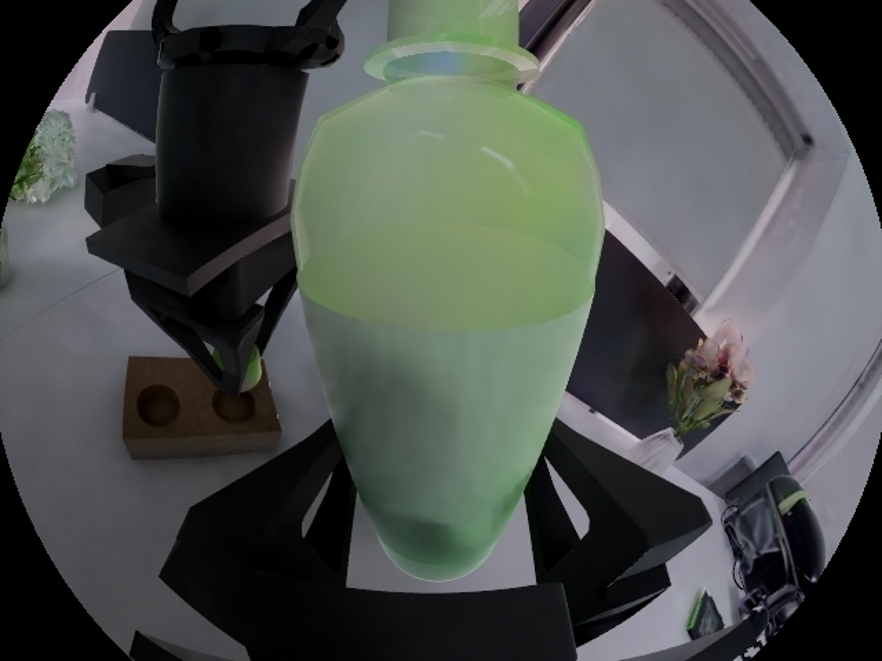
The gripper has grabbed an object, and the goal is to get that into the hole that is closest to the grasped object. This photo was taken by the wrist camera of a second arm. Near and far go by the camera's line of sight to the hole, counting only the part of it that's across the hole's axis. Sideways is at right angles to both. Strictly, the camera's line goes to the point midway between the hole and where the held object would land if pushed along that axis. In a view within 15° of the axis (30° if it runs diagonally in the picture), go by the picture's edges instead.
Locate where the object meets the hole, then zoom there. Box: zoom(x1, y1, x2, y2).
zoom(170, 330, 310, 470)
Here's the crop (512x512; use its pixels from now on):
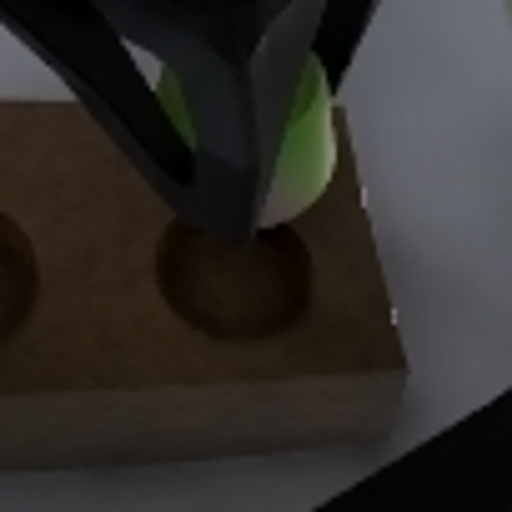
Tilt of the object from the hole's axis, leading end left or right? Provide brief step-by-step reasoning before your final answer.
Leading end at [248, 156]
10 mm back along its center line: [241, 114]
If it were straight, that would be at [254, 116]
The difference has a component of 13.2 px left
At about 5.93 px/mm, that's 13.2 / 5.93 = 2.2 mm
Its rear end leans asin(2.2 / 10) = 13° that way, so its leading end points right
Answer: Right
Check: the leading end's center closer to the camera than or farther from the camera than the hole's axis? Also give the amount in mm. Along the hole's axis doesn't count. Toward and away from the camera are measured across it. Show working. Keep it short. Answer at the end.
Leading end at [248, 156], hole at [234, 267]
Gap along the axis ≈ 28.1 mm
Pushed straight in, it lands at [236, 255]
Its miss has a component of 12.6 px farther from the camera
Scale that way ≈ 4.53 px/mm
Offset = 12.6 / 4.53 = 2.8 mm
Answer: 2.8 mm farther
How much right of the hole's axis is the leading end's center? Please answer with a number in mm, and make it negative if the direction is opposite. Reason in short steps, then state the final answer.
Leading end at [248, 156], hole at [234, 267]
Gap along the axis ≈ 28.1 mm
Pushed straight in, it lands at [236, 255]
Its miss has a component of 1.3 px right
Scale that way ≈ 5.21 px/mm
Offset = 1.3 / 5.21 = 0.2 mm
Answer: +0.2
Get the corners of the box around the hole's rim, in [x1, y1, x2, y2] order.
[153, 198, 314, 341]
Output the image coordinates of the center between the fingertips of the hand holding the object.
[260, 153]
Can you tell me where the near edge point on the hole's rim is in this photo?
[227, 340]
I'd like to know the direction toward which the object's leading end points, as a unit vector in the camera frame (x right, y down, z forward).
[-0.33, 0.75, 0.57]
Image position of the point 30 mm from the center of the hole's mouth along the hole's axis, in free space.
[246, 162]
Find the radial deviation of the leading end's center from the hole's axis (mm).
2.8
